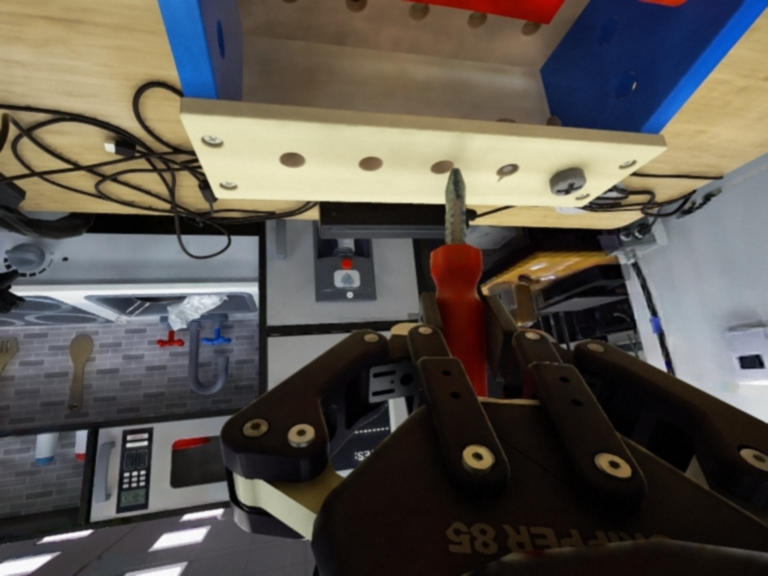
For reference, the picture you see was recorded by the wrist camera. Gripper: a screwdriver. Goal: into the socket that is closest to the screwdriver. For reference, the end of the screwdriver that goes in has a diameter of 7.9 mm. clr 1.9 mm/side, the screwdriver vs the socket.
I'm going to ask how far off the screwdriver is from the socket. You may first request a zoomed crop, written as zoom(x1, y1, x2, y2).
zoom(430, 130, 530, 230)
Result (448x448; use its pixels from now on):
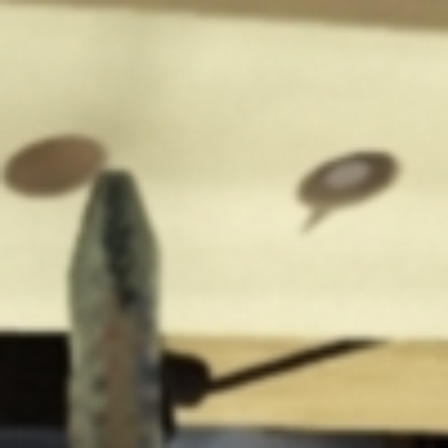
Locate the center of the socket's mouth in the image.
(55, 168)
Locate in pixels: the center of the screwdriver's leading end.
(113, 178)
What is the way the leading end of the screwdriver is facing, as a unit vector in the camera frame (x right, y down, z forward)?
[0.07, -0.93, 0.37]
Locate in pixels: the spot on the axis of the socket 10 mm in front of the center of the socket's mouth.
(65, 240)
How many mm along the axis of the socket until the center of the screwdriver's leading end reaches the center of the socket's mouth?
4 mm
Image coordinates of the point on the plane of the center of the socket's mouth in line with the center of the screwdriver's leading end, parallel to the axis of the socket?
(108, 148)
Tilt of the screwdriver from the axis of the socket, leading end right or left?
right
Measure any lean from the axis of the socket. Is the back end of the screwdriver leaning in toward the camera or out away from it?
toward
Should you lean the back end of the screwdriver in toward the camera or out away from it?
away
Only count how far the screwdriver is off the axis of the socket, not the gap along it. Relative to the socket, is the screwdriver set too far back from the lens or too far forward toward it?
Too far forward toward the lens, 2 mm.
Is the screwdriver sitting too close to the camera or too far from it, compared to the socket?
Too close
